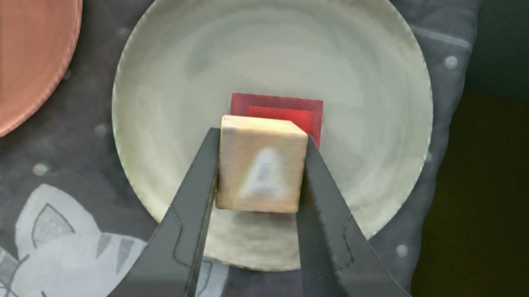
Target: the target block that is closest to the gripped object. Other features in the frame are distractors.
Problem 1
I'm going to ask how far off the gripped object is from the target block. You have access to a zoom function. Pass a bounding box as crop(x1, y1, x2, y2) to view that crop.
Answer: crop(170, 20, 390, 240)
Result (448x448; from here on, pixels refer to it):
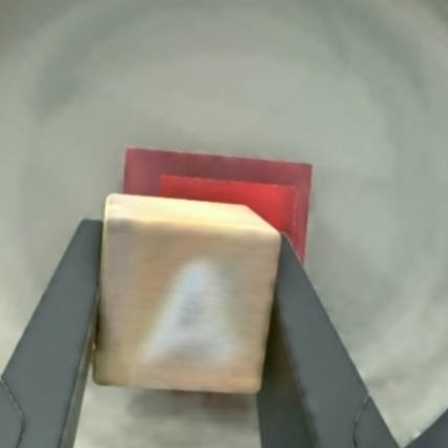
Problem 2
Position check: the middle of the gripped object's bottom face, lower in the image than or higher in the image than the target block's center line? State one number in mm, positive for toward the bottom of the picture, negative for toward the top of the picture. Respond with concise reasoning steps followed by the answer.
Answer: Leading end at (171,268), target block at (224,249)
Gap along the axis ≈ 6.2 mm
Pushed straight on, it lands at (171,266)
Its miss has a component of 17.9 px toward the bottom of the picture
Scale that way ≈ 4.59 px/mm
Offset = 17.9 / 4.59 = 3.9 mm
So: 3.9
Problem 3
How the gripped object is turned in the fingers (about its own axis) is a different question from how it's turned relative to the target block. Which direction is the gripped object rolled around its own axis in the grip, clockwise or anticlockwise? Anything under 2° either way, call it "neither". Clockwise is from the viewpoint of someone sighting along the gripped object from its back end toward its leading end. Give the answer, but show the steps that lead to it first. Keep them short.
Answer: Across its leading end, its midline runs from (101,262) to (240,273)
Square in the fingers, that would run from (101,263) to (240,272)
So it's rolled about 1° clockwise
So: neither
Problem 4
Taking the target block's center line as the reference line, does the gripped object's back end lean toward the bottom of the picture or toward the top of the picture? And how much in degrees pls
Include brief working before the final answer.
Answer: Leading end at (171,268)
20 mm back along its center line: (181,295)
If it were straight, that would be at (172,272)
The difference has a component of 23.2 px toward the bottom of the picture
At about 5.6 px/mm, that's 23.2 / 5.6 = 4.1 mm
Its back end leans asin(4.1 / 20) = 12° that way, so its leading end points toward the top of the picture
So: 12° down
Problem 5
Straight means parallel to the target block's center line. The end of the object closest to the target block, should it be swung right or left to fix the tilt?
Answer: It should be swung right.
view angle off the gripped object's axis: 15°
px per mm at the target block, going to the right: 4.6
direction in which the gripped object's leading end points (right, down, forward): [-0.11, -0.24, 0.97]
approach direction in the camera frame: [-0.04, -0.03, 1.00]
